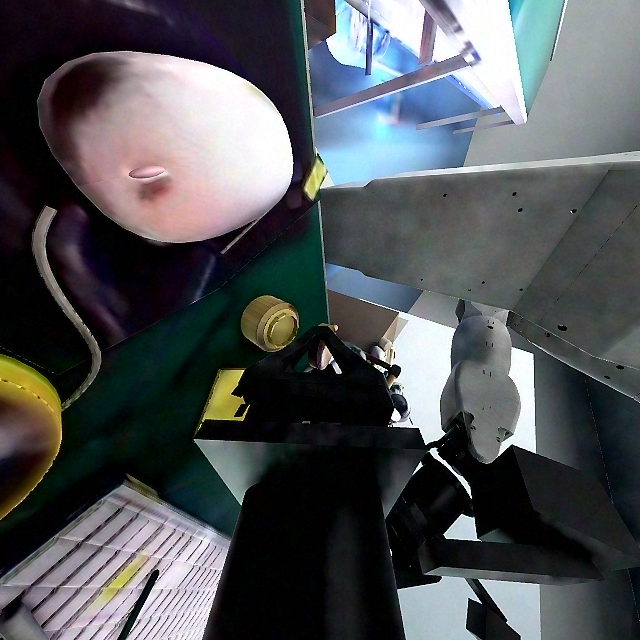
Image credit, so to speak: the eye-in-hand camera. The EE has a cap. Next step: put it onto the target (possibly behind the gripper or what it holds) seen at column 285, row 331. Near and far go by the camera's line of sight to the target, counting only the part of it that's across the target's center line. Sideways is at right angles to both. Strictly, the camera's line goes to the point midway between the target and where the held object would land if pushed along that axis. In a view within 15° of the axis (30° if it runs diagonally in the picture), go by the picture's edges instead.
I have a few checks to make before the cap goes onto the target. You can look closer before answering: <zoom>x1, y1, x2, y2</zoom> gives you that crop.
<zoom>260, 280, 370, 390</zoom>
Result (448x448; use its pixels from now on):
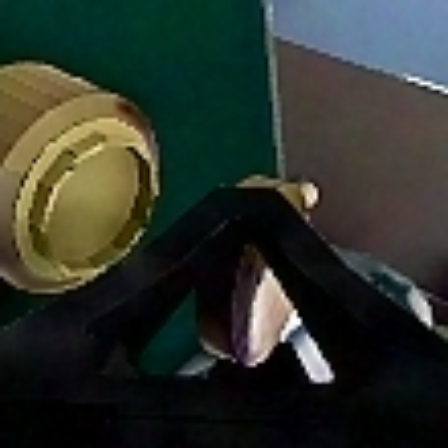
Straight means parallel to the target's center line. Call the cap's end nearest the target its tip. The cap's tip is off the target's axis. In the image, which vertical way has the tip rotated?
Down
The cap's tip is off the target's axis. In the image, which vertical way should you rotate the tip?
Up
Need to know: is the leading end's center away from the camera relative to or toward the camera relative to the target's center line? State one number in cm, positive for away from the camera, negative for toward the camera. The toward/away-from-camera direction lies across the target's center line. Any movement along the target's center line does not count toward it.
+1.34
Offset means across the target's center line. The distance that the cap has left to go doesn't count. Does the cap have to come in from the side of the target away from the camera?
Yes
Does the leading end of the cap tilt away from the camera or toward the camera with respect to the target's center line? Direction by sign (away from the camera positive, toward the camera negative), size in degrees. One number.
-6
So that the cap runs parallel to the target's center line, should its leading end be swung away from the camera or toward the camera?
away
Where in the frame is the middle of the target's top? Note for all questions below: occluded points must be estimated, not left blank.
(103, 209)
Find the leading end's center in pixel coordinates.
(240, 264)
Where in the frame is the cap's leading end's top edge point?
(266, 180)
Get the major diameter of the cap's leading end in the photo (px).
182 px
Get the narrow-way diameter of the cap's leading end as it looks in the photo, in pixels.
71 px
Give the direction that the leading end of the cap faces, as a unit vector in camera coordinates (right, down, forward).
[-0.89, -0.18, 0.42]
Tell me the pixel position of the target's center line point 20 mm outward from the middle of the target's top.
(165, 244)
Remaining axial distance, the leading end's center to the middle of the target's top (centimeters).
3.07 cm
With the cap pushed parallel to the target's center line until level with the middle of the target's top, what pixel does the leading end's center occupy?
(144, 212)
